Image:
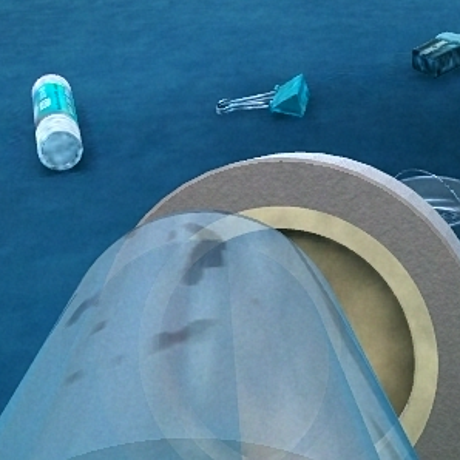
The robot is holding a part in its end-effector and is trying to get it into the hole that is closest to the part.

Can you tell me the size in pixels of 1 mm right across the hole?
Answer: 3.7
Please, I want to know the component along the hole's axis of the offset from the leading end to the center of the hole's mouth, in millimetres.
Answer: 33 mm
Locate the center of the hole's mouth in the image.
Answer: (283,357)
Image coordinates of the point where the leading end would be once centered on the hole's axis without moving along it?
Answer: (258,388)
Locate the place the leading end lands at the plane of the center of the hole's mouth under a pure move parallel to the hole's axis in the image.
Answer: (234,318)
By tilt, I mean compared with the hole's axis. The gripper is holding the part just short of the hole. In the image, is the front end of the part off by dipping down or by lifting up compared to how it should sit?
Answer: up
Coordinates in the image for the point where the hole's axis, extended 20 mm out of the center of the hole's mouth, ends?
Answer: (268,375)
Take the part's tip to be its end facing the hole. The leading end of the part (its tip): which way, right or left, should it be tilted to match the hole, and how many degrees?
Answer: Right, 14°
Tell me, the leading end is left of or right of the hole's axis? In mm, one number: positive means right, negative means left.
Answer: -13
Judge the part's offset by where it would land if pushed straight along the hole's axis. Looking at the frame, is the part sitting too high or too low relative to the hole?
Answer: Too high
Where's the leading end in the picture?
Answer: (204,344)
